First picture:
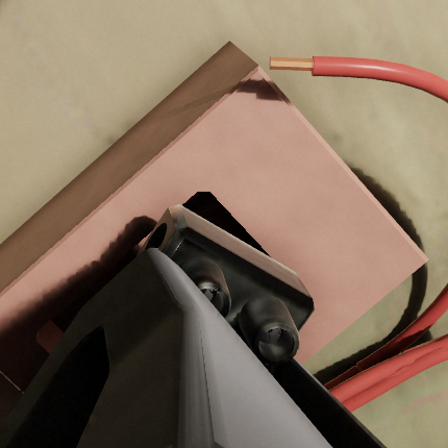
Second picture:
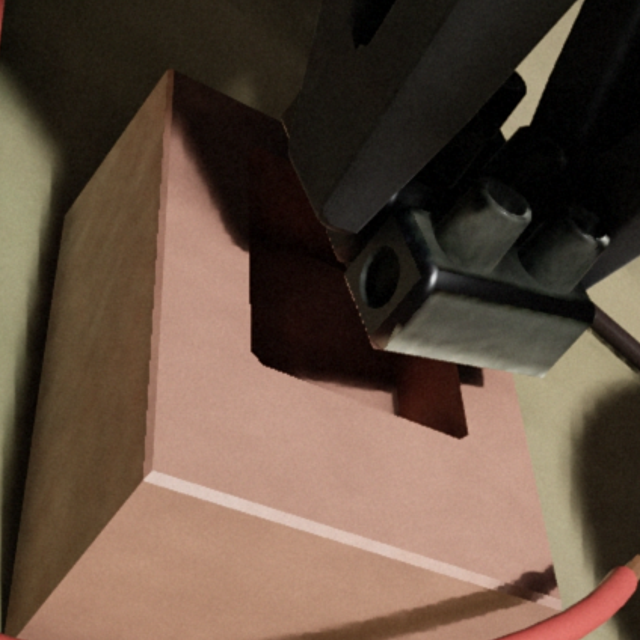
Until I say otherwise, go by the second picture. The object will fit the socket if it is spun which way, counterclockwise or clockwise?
clockwise

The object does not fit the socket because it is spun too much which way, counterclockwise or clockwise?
counterclockwise

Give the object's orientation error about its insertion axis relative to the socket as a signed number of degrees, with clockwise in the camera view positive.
-16°

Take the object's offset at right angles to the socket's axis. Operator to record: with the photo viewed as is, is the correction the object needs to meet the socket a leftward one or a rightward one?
Leftward
